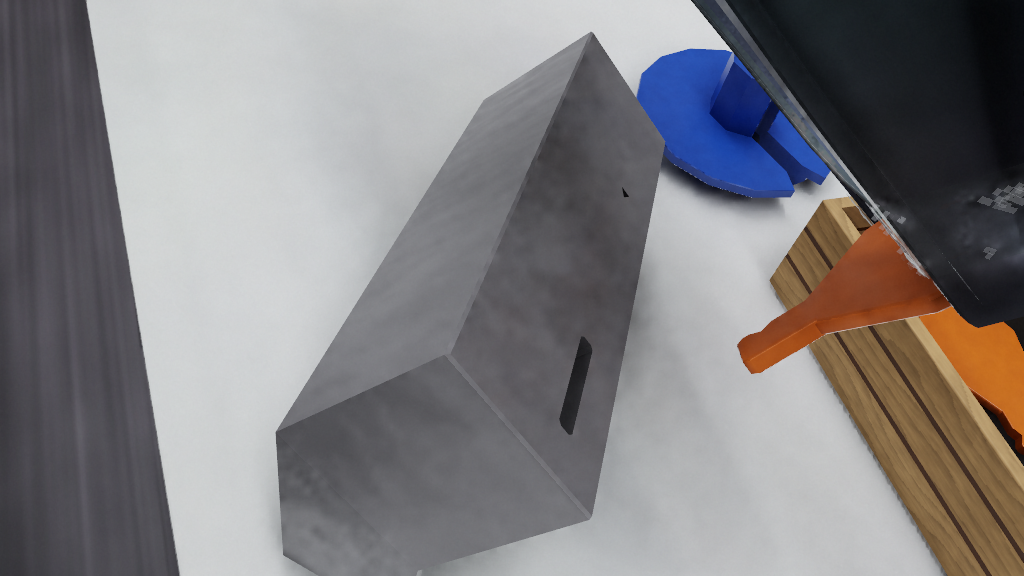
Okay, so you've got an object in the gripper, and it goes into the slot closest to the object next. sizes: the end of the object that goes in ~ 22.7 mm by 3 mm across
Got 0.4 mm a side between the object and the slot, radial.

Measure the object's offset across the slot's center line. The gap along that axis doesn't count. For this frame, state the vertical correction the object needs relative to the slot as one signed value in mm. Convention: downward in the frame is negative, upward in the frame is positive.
+6 mm

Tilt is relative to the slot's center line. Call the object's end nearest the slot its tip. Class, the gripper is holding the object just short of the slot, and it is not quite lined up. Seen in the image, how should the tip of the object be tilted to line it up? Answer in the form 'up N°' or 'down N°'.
up 10°

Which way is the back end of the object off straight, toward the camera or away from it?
Away from the camera, by 12°.

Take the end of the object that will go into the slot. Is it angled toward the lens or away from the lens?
Toward the lens
